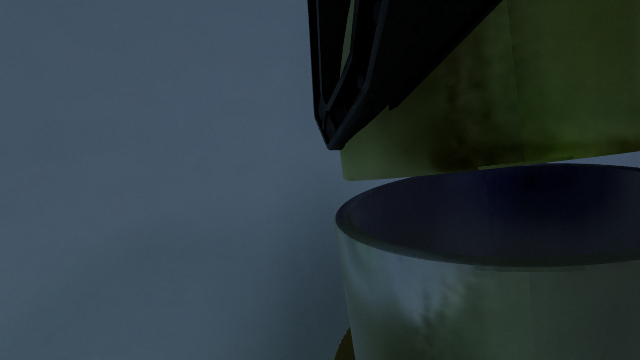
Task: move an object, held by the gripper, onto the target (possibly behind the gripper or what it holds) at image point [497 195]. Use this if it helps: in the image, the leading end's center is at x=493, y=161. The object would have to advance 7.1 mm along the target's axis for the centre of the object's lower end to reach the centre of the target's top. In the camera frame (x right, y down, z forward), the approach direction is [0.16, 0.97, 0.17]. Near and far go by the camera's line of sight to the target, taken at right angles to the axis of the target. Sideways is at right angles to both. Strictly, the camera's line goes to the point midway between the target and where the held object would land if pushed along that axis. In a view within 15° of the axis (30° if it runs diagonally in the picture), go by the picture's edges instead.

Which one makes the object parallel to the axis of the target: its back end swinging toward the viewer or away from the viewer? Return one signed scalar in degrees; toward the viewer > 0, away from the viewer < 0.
8
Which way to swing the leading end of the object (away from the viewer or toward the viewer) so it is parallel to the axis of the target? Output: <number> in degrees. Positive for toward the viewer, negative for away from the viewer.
-8
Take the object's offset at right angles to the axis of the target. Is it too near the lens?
No
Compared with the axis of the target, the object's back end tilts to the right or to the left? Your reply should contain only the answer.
left
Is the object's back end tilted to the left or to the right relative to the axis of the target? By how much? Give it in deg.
left, 2 deg
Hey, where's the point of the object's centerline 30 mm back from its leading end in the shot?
x=480, y=53
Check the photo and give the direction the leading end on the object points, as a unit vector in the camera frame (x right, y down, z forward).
[0.13, 0.99, 0.02]
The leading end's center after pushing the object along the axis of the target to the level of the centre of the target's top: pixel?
x=495, y=186
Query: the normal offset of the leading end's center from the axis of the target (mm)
9.9 mm
